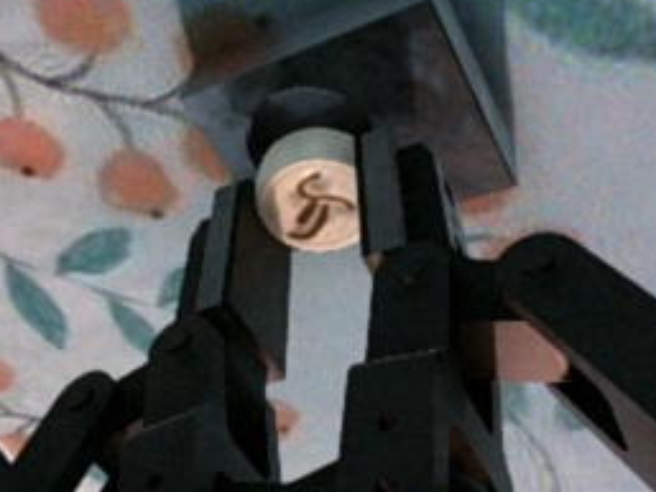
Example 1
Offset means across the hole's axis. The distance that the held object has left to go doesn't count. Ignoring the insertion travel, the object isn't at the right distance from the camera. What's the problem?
It's too far from the camera.

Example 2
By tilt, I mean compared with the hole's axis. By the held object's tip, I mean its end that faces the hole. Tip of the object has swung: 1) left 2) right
1

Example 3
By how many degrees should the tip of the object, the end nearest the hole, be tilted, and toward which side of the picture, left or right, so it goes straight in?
8° to the right

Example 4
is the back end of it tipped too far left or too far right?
right

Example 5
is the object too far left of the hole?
no
